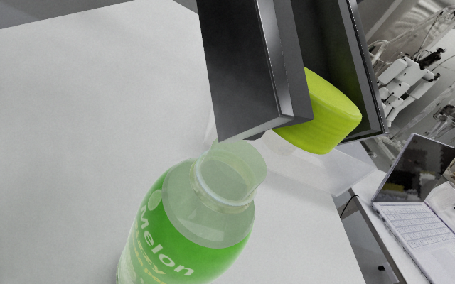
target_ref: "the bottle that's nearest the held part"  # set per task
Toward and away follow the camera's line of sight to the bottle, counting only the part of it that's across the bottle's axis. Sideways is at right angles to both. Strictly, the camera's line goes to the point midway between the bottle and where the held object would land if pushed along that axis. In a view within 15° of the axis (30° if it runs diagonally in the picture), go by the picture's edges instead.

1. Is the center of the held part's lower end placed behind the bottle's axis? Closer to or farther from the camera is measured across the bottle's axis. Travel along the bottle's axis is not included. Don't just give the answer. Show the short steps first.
Lower end at [291, 118], bottle at [240, 158]
Gap along the axis ≈ 26.7 mm
Pushed straight on, it lands at [249, 168]
Its miss has a component of 2.4 px toward the viewer
Scale that way ≈ 1.54 px/mm
Offset = 2.4 / 1.54 = 1.6 mm
=> No
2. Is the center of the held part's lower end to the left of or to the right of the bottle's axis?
Right
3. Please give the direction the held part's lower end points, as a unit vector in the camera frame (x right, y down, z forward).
[-0.44, 0.69, 0.58]
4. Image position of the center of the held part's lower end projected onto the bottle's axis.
[278, 107]
